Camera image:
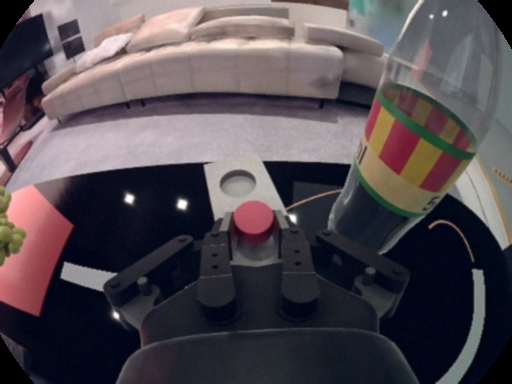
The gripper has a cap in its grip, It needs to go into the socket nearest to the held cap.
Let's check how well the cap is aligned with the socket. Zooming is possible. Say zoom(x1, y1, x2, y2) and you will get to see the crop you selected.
zoom(200, 180, 300, 280)
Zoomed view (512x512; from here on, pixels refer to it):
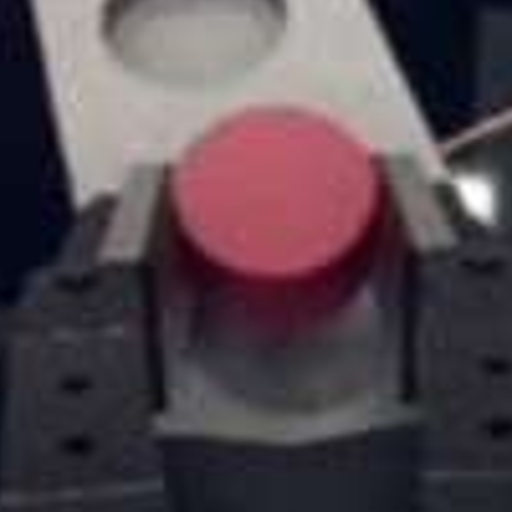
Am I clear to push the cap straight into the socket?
No. Shift the cap 2.4 mm right and 5.9 mm closer to the camera. Then push it straight in.
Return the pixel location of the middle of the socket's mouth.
[295, 307]
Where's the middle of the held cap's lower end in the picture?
[276, 241]
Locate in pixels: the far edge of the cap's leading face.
[272, 155]
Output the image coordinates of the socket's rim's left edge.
[180, 311]
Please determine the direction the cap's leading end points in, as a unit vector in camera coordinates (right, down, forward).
[0.01, 0.61, 0.79]
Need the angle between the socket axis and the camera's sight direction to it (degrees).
25.3°
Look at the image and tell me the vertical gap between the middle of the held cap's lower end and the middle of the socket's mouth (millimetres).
10.9 mm
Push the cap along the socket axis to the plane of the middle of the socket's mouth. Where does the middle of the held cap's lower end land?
[278, 274]
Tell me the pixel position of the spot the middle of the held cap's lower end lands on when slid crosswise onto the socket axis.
[294, 275]
